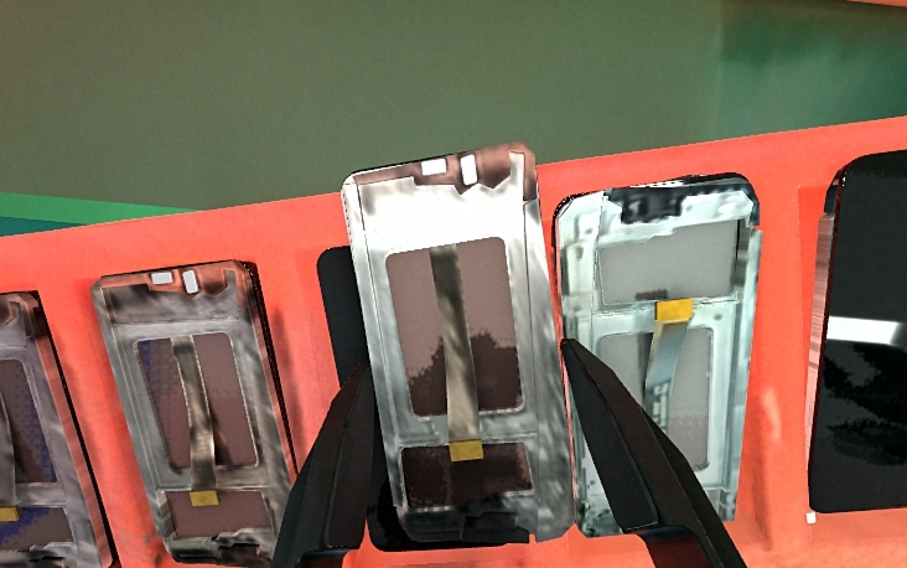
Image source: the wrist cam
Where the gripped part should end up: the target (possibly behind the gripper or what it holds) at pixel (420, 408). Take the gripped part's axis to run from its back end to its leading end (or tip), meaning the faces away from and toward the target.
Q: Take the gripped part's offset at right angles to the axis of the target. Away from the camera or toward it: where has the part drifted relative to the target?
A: Toward it

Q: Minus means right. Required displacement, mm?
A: 16 mm

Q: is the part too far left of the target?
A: no

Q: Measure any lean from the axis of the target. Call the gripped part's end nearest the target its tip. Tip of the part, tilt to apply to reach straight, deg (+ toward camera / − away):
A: 2°

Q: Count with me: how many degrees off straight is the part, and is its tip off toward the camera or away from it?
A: 2 degrees, away from the camera.
